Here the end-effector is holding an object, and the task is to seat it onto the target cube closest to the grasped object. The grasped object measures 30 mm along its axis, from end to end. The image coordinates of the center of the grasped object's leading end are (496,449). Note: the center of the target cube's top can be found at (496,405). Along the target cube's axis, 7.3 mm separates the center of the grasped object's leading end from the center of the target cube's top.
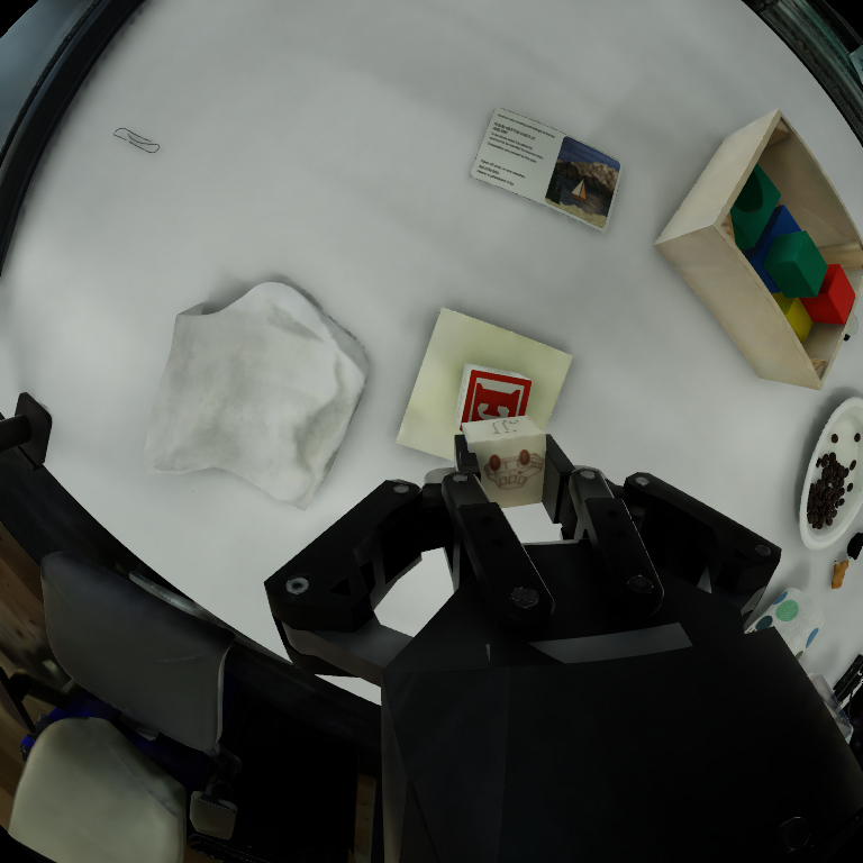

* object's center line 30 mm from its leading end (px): (509,472)
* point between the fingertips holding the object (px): (501,454)
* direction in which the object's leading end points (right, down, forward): [-0.01, -0.25, 0.97]
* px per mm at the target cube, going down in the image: 2.1
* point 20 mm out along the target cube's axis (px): (504,413)
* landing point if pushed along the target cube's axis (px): (494,445)
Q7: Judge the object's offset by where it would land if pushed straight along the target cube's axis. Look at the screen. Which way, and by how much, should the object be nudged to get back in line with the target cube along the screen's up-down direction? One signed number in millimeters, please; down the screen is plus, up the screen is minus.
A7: -19 mm
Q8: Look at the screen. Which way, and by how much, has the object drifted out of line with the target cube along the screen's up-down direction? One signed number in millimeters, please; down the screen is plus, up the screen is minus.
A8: +19 mm
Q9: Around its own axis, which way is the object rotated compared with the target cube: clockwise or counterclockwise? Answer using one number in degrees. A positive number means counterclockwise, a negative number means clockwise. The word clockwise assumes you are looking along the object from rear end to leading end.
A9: 17.0
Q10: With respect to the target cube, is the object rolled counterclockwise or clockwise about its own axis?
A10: counterclockwise
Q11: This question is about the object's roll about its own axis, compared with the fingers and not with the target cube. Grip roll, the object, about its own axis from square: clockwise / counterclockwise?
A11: counterclockwise
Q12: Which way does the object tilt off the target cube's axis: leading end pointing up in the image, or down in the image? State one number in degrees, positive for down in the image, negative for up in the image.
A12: -1.2
